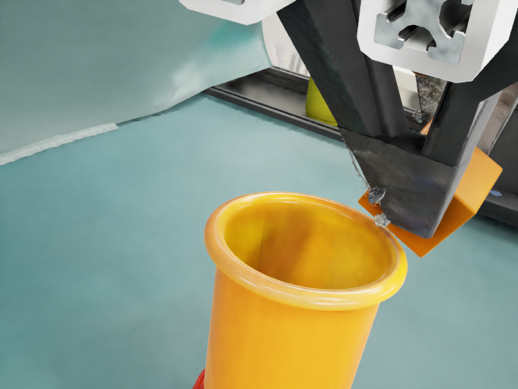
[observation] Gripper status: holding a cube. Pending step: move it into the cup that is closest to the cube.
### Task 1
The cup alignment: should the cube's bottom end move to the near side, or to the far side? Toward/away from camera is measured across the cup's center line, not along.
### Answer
near side

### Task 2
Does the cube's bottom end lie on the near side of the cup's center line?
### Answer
no

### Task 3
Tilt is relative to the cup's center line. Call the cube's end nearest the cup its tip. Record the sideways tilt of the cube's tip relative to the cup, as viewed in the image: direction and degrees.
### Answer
Left, 20.1°

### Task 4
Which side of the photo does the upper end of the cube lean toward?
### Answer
The right.

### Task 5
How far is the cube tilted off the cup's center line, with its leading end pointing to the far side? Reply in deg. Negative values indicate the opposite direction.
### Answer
21.5

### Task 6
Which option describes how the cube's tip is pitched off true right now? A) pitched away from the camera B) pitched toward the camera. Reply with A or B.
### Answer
A

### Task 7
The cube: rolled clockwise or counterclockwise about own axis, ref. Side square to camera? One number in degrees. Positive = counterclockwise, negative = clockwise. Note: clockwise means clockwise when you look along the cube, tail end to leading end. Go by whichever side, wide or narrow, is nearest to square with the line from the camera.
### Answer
5.4

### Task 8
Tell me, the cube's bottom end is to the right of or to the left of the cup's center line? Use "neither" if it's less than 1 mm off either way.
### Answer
right

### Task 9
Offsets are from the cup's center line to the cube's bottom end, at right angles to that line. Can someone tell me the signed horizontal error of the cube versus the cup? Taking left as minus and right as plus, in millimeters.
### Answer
+26 mm

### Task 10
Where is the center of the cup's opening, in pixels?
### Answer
[306, 235]

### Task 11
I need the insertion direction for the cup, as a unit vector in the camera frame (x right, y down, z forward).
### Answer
[-0.15, 0.88, 0.44]

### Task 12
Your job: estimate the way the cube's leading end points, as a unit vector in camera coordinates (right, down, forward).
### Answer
[-0.37, 0.55, 0.75]

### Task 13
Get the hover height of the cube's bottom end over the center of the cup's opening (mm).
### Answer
8

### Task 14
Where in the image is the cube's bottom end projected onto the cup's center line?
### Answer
[311, 211]

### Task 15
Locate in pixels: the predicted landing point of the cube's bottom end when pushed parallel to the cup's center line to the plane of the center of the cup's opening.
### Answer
[398, 231]
